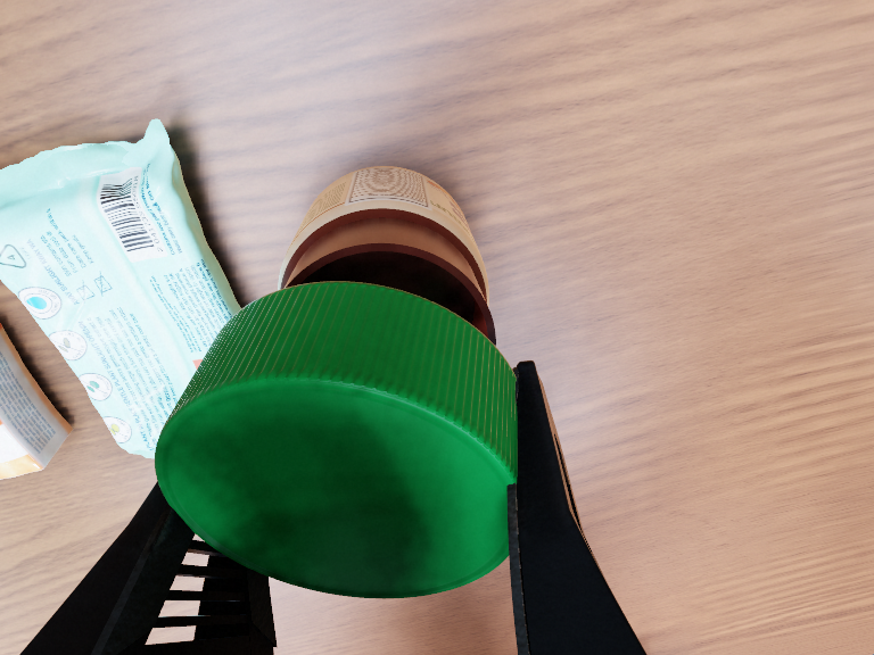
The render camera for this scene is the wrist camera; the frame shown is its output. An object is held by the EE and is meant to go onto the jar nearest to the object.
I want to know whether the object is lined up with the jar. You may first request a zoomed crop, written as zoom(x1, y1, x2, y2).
zoom(110, 140, 550, 580)
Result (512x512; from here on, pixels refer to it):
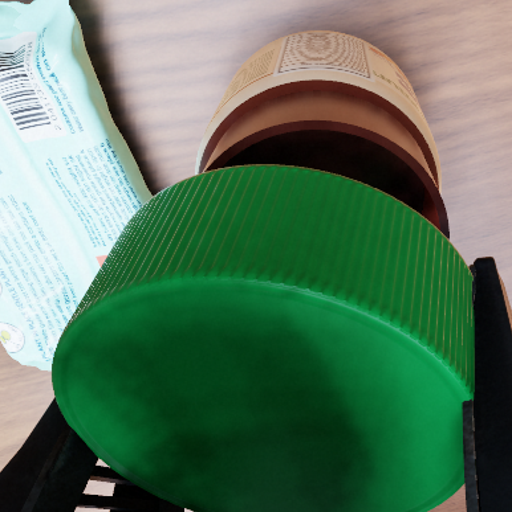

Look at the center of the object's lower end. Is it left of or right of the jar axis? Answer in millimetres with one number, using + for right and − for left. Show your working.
Leading end at (297, 316), jar at (318, 246)
Gap along the axis ≈ 25.8 mm
Pushed straight on, it lands at (302, 246)
Its miss has a component of 16.1 px left
Scale that way ≈ 4.56 px/mm
Offset = 16.1 / 4.56 = 3.5 mm
Final answer: -3.5

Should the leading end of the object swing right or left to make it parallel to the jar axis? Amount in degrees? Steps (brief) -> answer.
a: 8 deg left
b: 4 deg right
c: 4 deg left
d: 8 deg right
Leading end at (297, 316)
20 mm back along its center line: (272, 408)
If it were straight, that would be at (291, 392)
The difference has a component of 18.2 px left
At about 6.4 px/mm, that's 18.2 / 6.4 = 2.8 mm
Its tail end leans asin(2.8 / 20) = 8° that way, so its leading end points right
Final answer: a

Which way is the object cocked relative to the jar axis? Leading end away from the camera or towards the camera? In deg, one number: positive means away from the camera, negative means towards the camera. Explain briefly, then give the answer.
If it were straight, the object would be seen about 36° from end-on
It's seen about 49° from end-on
Its tail end leans 49 - 36 = 13° away from the camera, so its leading end points towards the camera
Final answer: -13
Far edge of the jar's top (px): (312, 352)
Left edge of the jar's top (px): (181, 240)
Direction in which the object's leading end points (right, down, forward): [0.09, -0.62, 0.78]
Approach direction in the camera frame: [-0.07, -0.46, 0.89]
